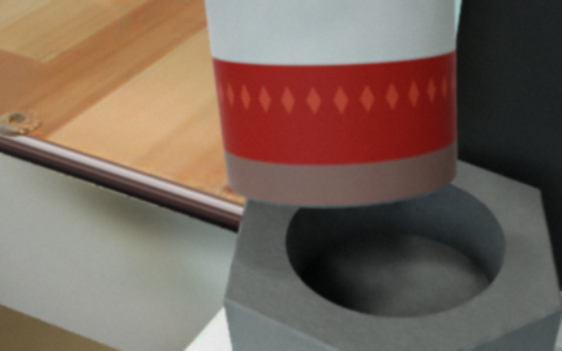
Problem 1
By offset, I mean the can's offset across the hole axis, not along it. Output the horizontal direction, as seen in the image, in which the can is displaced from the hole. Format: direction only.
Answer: left
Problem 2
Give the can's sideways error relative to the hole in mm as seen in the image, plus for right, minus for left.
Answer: -10 mm
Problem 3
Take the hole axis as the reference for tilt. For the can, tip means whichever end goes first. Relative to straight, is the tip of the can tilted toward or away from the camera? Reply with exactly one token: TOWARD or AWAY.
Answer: TOWARD
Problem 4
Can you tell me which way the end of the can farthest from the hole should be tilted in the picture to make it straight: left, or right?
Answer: Right
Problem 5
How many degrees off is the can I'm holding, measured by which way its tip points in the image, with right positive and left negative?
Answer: 3°
